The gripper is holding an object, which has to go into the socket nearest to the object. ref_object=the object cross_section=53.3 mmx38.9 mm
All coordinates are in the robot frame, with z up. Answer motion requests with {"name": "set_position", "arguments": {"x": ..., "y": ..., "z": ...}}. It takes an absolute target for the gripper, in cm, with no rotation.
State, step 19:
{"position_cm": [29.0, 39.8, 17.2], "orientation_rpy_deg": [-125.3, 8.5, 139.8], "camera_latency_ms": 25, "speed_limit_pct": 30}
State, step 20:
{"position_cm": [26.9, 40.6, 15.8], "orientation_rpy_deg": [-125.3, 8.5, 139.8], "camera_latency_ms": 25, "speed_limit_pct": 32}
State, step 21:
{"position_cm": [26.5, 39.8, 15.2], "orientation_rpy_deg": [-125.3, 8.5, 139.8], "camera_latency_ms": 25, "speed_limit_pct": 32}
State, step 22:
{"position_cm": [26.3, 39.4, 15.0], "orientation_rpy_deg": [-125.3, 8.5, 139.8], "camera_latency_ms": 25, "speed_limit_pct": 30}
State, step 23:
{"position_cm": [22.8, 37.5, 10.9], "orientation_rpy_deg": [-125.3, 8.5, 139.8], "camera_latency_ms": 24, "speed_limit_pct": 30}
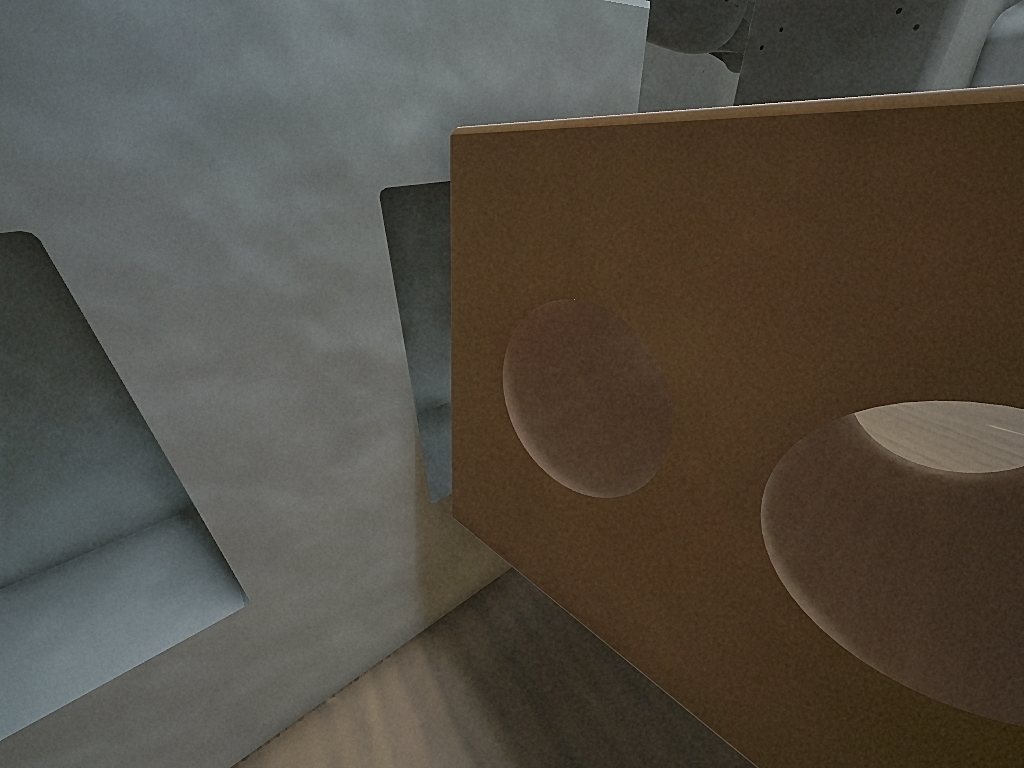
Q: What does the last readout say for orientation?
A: [-125.3, 8.5, 139.8]

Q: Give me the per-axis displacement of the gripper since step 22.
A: [-3.5, -1.9, -4.1]

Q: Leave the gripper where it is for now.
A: {"name": "set_position", "arguments": {"x": 22.8, "y": 37.5, "z": 10.9}}
